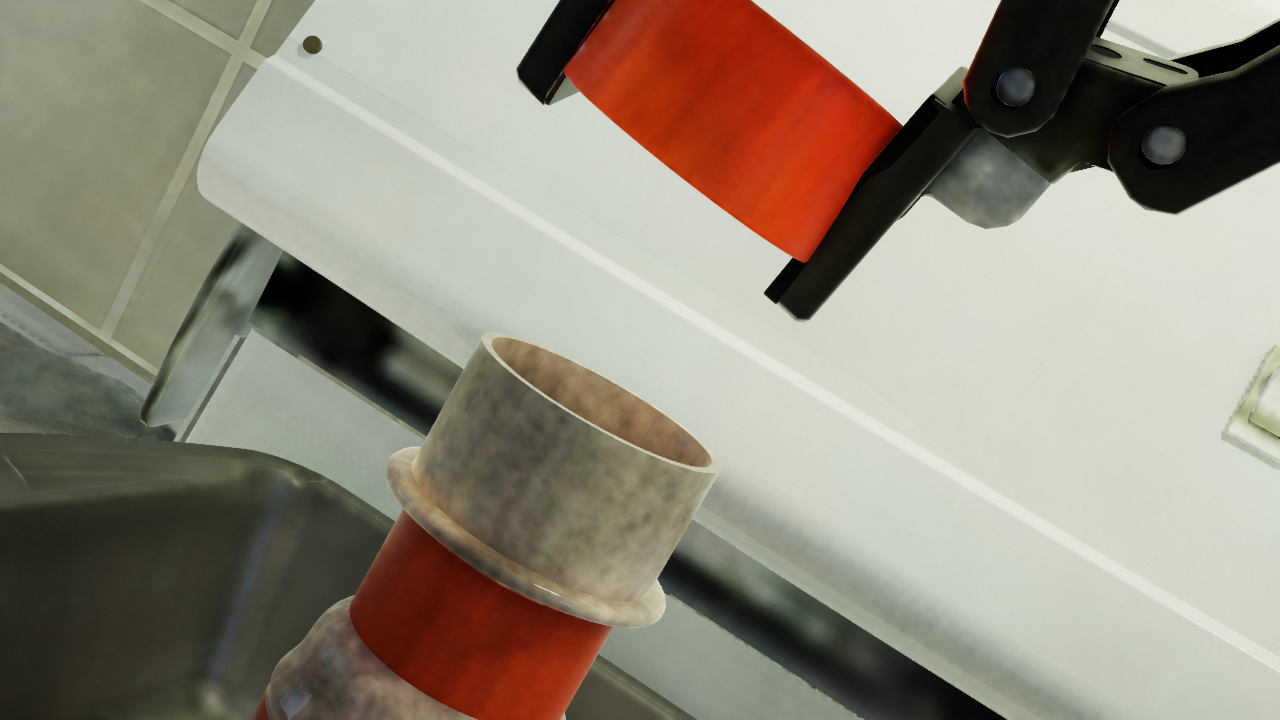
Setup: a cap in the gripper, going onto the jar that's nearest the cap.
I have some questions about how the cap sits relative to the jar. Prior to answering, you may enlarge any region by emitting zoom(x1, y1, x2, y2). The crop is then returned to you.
zoom(280, 10, 970, 700)
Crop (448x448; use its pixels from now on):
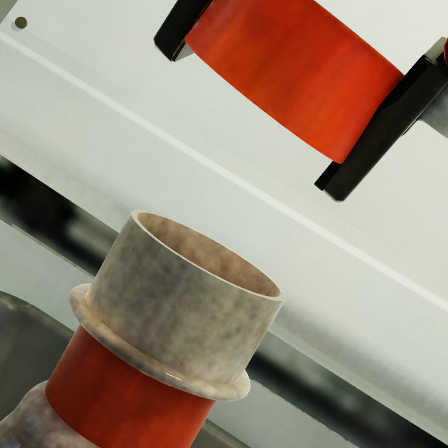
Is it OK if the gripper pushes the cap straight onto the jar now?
Not yet. Swing the cap's tail end 9° left and 2° away from the camera, pivoting on its leading end. Shift the cap 5 mm right and 4 mm towards the camera. Then guide it straight on.
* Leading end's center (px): (264, 102)
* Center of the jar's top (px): (209, 252)
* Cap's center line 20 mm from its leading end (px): (322, 27)
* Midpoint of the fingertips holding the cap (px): (255, 118)
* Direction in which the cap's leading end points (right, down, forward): [-0.61, 0.77, 0.19]
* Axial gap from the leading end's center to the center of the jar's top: 34 mm
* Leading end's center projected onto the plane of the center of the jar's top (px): (190, 238)
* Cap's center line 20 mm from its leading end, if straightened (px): (309, 19)
